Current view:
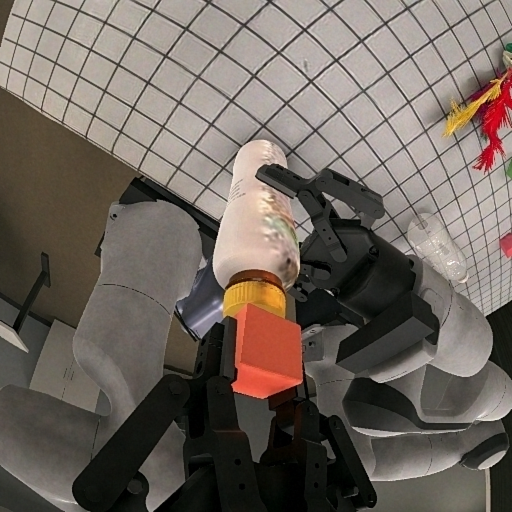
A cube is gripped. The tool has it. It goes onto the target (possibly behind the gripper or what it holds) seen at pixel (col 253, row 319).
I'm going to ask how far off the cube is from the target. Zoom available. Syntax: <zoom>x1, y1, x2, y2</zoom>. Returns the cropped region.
<zoom>180, 240, 340, 400</zoom>
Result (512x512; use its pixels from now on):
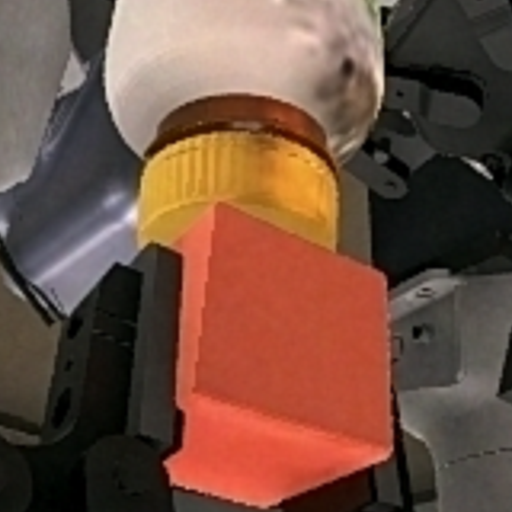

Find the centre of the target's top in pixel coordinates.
(235, 253)

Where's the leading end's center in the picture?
(250, 283)

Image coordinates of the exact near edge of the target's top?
(236, 201)

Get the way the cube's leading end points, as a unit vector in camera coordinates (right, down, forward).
[0.07, -0.64, 0.77]

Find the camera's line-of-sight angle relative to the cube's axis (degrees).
56 degrees

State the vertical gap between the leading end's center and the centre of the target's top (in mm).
8.6 mm

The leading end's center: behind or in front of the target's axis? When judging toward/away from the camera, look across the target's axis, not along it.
In front

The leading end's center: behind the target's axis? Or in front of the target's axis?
In front

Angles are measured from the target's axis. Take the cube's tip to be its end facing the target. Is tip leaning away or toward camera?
away

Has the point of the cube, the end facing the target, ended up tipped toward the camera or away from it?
Away from it

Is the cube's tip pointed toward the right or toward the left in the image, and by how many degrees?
Toward the right, 2°
